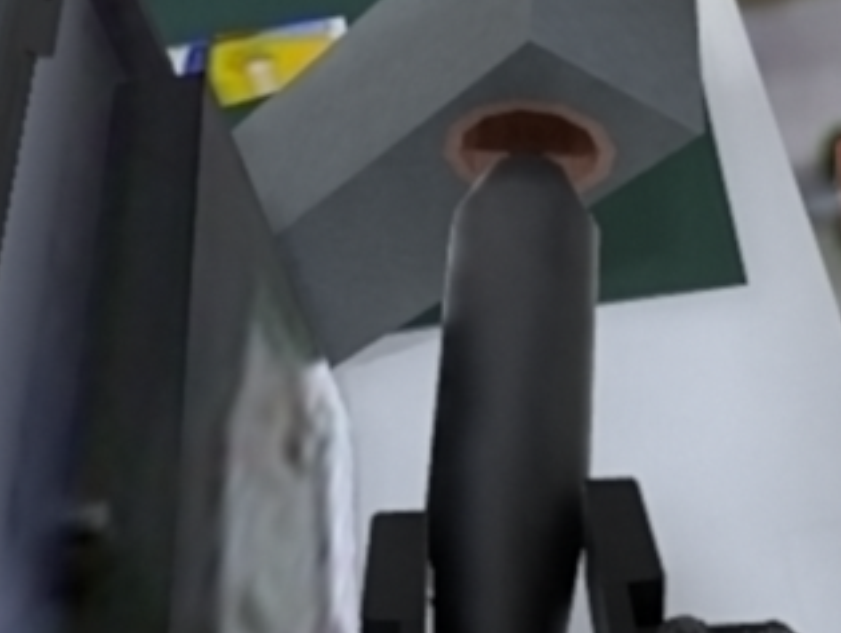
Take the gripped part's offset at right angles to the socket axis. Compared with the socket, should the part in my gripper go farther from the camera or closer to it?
It should go farther from the camera.
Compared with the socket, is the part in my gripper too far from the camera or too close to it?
It's too close to the camera.
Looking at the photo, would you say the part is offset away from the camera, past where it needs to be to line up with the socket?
No
